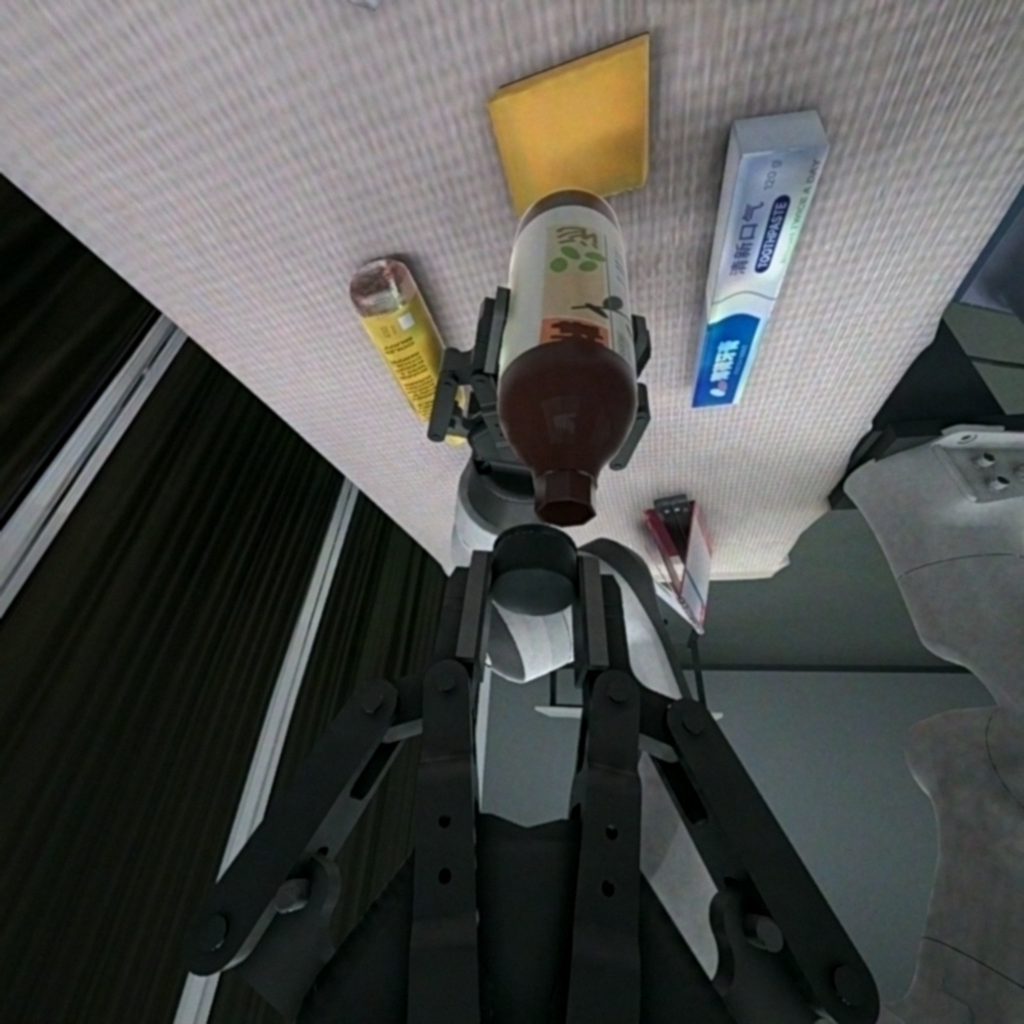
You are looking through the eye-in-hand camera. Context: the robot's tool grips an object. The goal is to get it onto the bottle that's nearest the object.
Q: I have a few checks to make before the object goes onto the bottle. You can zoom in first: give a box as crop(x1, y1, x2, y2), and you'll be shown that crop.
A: crop(410, 450, 640, 680)
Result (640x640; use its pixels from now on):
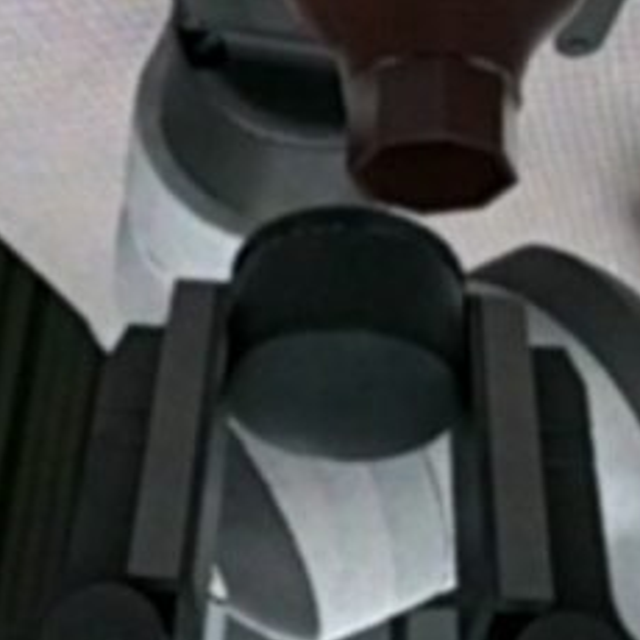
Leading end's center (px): (347, 283)
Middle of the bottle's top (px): (432, 177)
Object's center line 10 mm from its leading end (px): (344, 348)
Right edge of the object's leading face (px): (465, 286)
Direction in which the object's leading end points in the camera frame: [0.07, -0.72, 0.69]
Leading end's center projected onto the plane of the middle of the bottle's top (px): (351, 152)
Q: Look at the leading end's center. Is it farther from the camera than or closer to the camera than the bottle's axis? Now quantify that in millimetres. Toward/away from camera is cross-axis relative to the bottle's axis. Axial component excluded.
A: 7 mm closer
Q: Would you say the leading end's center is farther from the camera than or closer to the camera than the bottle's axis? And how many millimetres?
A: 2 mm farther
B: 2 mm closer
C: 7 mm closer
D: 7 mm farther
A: C
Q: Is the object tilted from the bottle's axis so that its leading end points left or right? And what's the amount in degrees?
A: 0°
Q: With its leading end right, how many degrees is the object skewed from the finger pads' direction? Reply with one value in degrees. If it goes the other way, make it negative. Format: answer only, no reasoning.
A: 1
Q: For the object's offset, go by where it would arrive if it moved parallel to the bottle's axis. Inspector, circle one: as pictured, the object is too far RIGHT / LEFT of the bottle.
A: Left
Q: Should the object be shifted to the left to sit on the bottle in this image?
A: No
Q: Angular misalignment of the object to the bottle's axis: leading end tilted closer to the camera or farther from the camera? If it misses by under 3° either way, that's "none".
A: Farther
